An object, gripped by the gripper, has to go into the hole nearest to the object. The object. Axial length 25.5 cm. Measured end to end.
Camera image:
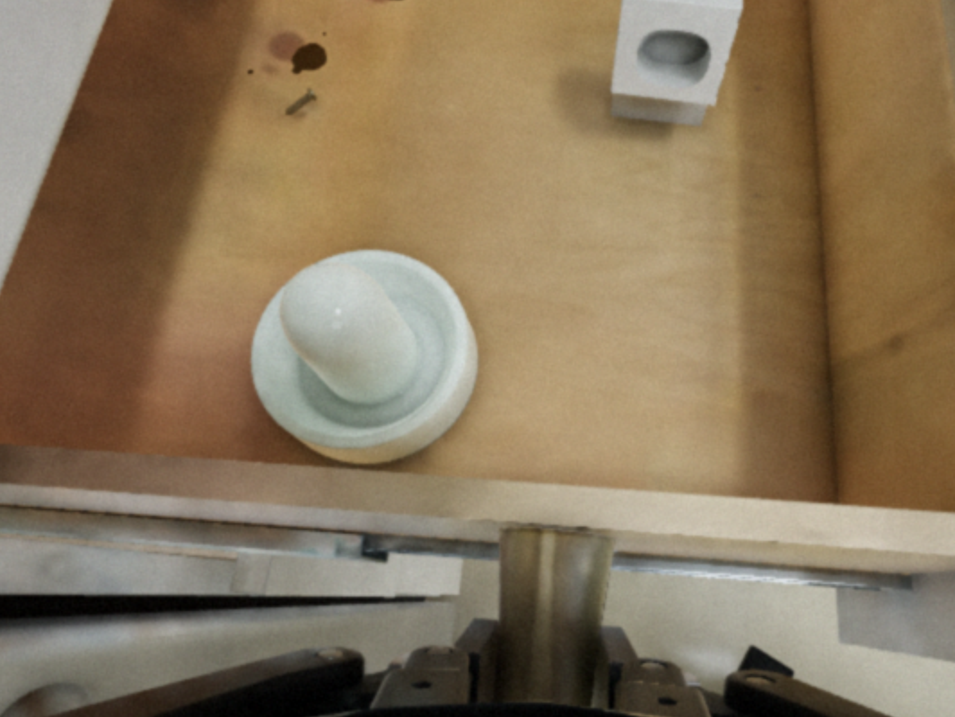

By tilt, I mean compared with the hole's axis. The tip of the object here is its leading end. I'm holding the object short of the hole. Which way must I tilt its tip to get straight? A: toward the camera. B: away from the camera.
B

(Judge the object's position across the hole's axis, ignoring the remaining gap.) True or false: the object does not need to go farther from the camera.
True

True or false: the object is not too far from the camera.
False

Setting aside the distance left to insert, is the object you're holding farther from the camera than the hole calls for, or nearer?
Farther

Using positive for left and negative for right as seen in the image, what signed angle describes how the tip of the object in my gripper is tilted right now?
4°

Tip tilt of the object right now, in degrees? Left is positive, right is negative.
+4°

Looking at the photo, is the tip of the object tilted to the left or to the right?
To the left.

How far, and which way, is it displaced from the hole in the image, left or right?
16.5 mm left

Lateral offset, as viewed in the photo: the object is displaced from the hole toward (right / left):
Left
